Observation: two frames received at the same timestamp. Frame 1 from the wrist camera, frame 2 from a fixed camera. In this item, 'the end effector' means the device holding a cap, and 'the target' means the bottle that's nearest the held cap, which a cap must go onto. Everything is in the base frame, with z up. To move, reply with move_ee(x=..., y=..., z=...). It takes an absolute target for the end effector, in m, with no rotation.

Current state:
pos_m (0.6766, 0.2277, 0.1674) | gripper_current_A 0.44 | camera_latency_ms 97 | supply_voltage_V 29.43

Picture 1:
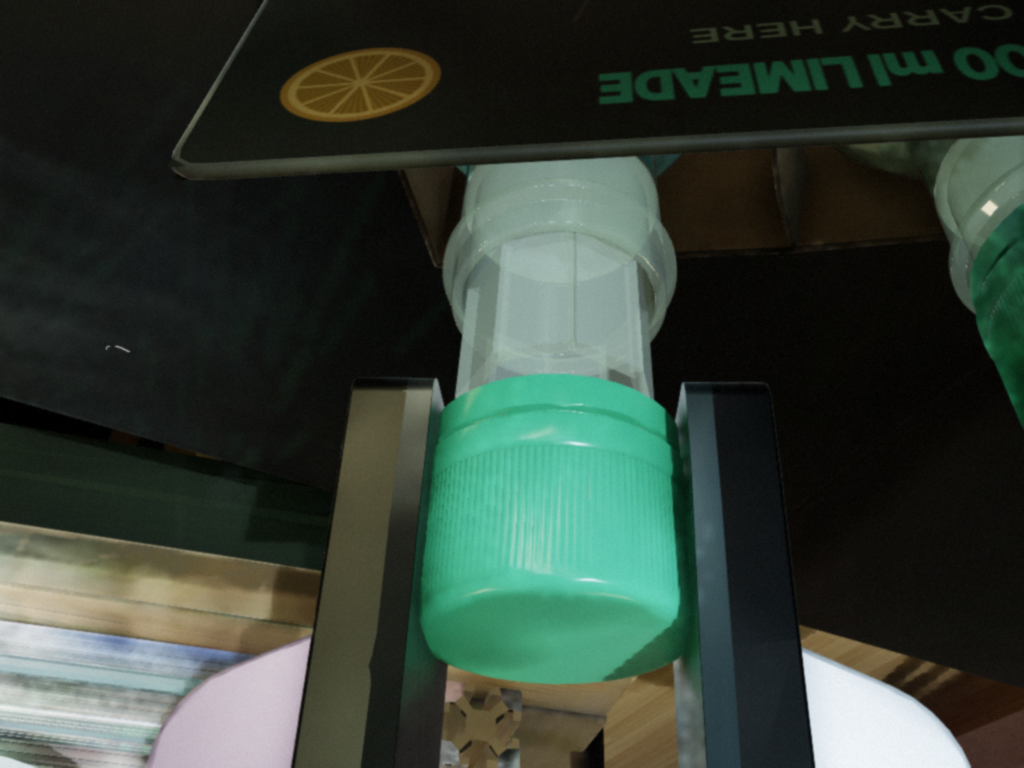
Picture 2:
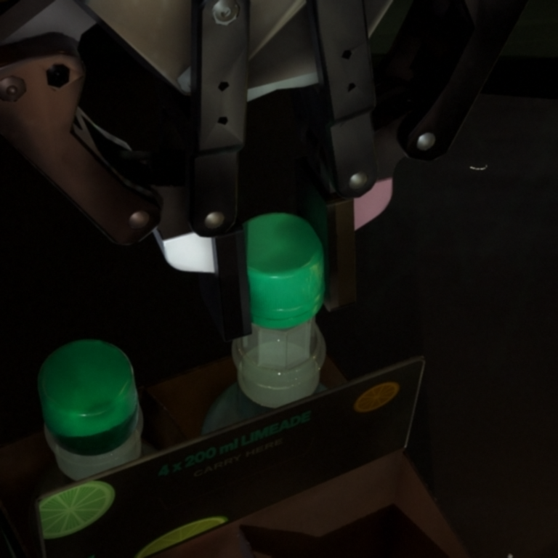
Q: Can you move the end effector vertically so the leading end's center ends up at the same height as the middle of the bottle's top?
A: move_ee(x=0.6766, y=0.2277, z=0.1634)
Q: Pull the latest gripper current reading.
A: 0.44 A
